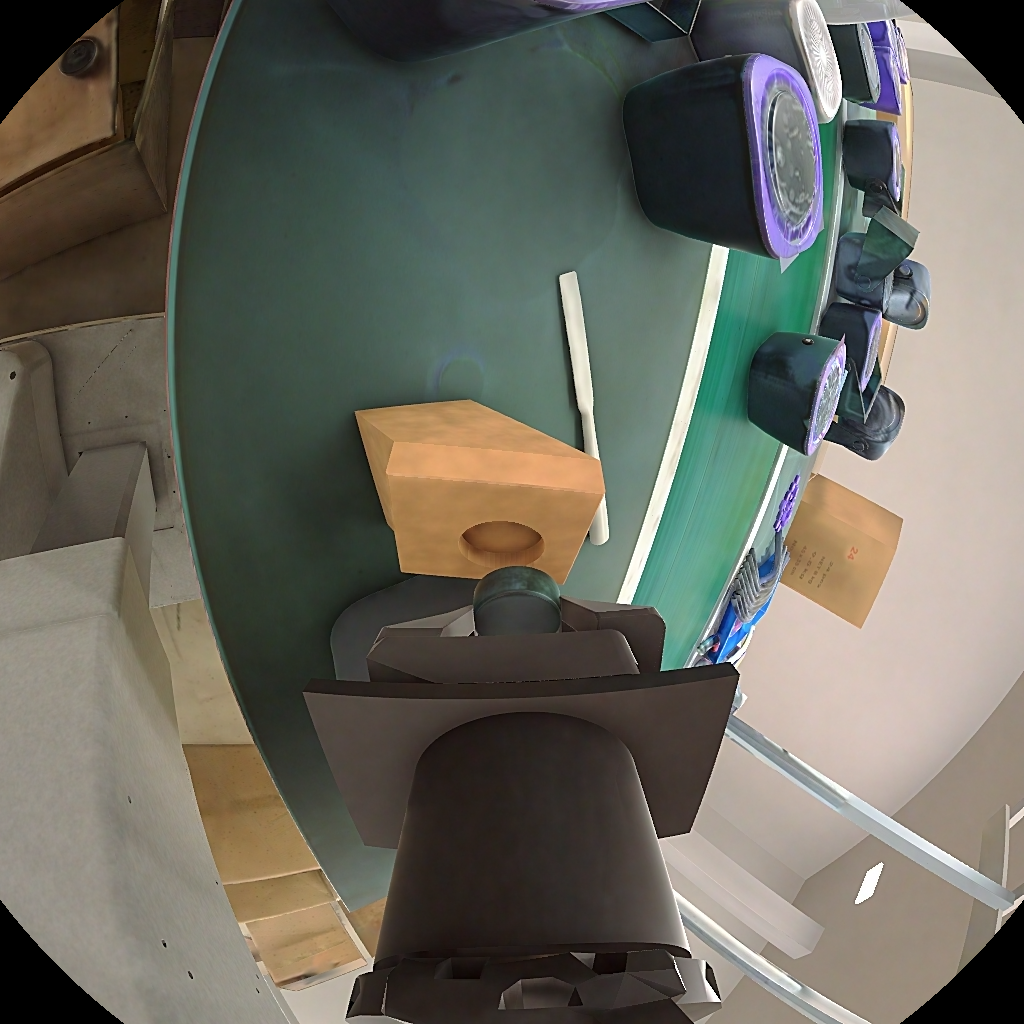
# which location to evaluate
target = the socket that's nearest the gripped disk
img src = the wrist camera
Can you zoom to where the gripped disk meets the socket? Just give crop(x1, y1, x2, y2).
crop(430, 440, 630, 640)
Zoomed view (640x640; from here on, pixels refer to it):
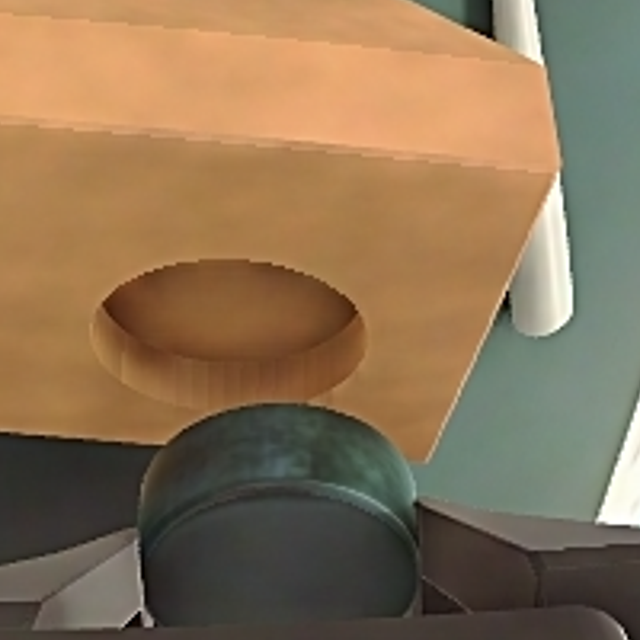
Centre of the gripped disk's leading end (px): (277, 501)
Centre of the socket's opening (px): (228, 342)
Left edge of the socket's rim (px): (90, 339)
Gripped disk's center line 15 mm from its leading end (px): (280, 583)
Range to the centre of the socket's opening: 20.6 cm
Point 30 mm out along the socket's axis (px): (223, 528)
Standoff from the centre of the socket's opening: 23 mm
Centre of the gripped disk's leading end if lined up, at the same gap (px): (224, 482)
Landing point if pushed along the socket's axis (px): (278, 363)
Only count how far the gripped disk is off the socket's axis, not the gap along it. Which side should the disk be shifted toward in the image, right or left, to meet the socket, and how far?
Left, 7 mm
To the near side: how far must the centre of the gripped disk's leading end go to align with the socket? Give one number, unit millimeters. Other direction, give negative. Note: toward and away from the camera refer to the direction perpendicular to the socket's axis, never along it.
+5
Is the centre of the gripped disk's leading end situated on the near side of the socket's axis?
No
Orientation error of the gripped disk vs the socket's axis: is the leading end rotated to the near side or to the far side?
Far side
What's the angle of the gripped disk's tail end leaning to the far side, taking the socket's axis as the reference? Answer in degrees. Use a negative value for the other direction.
-16
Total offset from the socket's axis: 9 mm
